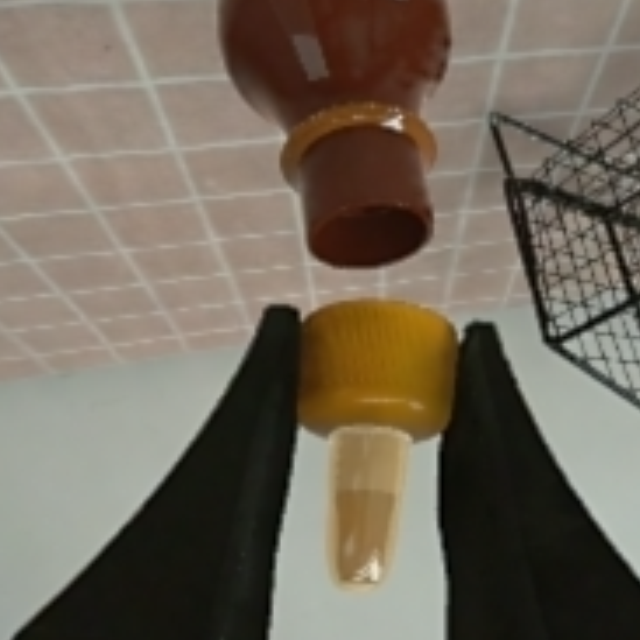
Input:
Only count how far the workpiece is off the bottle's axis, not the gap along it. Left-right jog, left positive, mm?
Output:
-1.5 mm
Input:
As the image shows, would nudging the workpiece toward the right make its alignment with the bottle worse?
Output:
No
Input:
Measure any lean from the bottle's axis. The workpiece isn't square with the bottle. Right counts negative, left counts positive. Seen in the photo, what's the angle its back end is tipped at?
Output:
12°
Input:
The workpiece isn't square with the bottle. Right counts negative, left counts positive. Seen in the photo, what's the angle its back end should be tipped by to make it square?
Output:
-12°
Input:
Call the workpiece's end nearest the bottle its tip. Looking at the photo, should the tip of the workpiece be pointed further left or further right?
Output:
It should be pointed further left.
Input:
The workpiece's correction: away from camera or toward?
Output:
Toward the camera.
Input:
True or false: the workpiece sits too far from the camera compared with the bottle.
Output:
True
